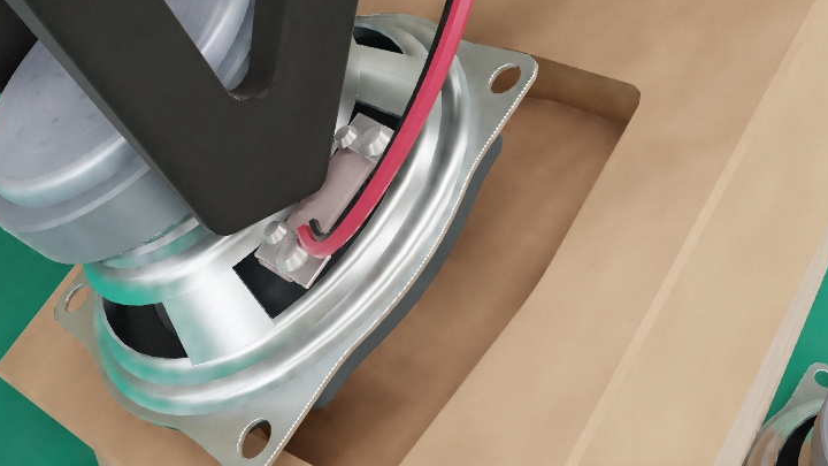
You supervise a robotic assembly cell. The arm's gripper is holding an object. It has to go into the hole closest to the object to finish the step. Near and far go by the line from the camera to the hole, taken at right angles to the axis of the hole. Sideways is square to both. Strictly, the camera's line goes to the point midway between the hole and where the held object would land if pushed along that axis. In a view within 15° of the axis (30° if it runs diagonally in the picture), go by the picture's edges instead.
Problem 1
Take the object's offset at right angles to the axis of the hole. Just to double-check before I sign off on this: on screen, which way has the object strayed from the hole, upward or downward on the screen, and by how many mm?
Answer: Downward, 7.5 mm

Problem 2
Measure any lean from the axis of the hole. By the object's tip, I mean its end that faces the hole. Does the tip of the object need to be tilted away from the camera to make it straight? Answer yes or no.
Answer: no

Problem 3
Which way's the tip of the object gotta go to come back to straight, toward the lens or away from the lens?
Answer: Toward

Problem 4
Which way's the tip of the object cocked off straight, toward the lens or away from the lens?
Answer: Away
